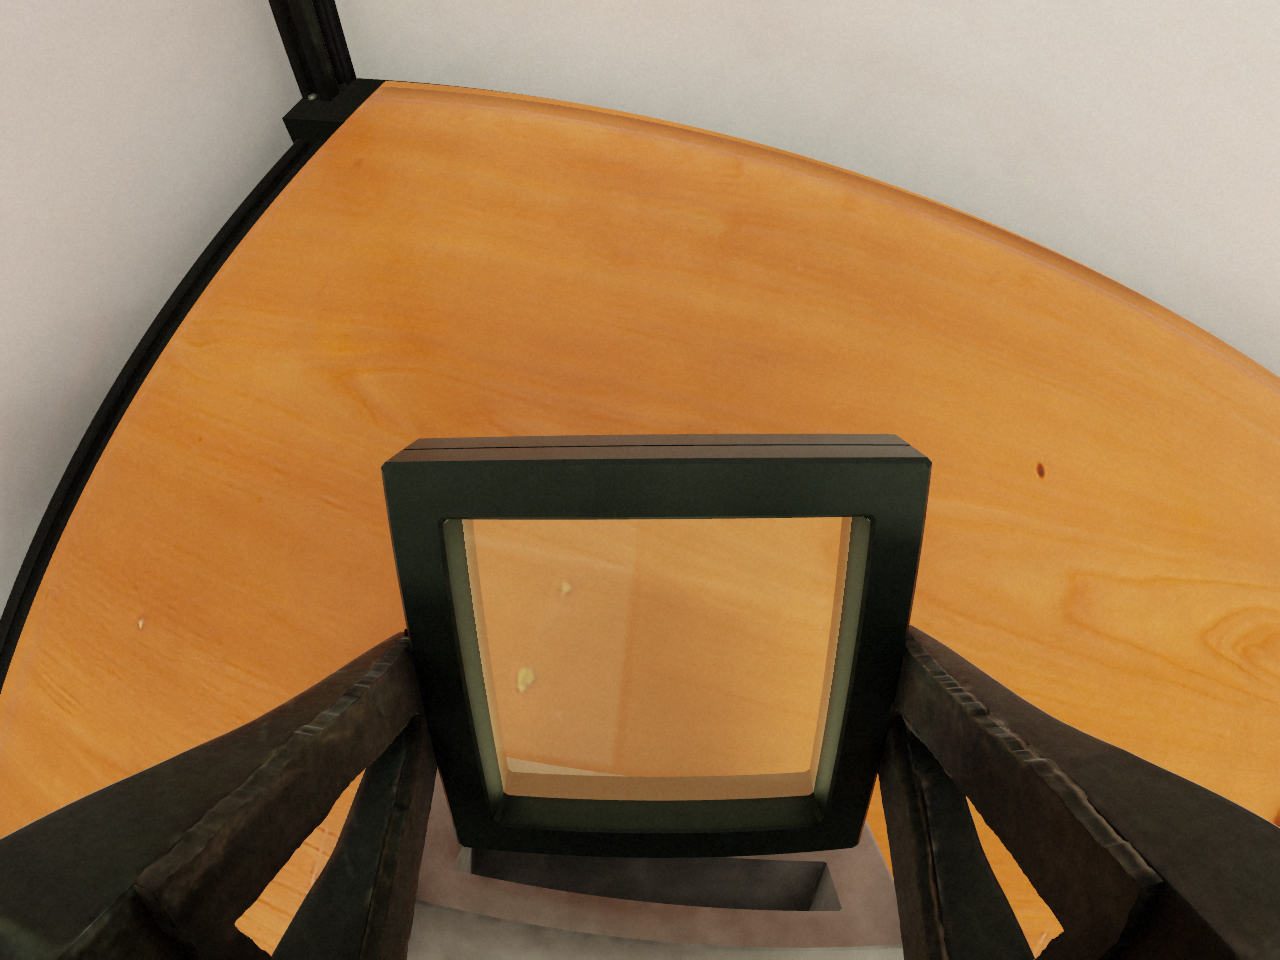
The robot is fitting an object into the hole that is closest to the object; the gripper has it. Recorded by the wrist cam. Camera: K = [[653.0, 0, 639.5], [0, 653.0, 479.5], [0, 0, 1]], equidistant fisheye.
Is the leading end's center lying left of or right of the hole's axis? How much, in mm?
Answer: Left, 0.3 mm

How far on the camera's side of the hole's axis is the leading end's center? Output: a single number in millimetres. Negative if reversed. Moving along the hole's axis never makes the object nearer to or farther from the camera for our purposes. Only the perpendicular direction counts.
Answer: 0.5

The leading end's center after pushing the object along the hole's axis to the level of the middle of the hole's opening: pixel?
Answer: (649, 876)

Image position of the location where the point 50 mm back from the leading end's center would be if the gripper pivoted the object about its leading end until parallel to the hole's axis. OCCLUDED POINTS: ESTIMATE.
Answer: (705, 566)

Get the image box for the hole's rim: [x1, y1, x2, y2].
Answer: [451, 822, 842, 910]

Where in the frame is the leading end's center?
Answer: (658, 831)

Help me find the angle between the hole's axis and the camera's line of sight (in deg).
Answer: 48°

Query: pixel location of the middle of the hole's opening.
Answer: (651, 875)

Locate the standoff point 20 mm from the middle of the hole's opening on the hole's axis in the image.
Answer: (667, 792)

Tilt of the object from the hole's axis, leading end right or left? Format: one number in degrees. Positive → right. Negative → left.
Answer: 7

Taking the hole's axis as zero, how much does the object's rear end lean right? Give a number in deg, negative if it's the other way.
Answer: -7

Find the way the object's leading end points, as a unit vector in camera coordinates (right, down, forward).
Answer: [0.02, 0.95, 0.30]

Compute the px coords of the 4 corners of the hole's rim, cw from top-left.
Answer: (472, 822), (826, 861), (842, 910), (451, 869)

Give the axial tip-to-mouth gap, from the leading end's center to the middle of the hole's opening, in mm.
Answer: 11.4 mm

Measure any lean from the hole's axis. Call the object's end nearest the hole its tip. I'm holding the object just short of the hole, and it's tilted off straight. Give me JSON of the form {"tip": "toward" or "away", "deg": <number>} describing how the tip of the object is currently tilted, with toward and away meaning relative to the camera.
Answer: {"tip": "away", "deg": 11}

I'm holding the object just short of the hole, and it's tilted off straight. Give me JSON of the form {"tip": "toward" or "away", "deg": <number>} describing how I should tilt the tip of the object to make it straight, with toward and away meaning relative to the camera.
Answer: {"tip": "toward", "deg": 11}
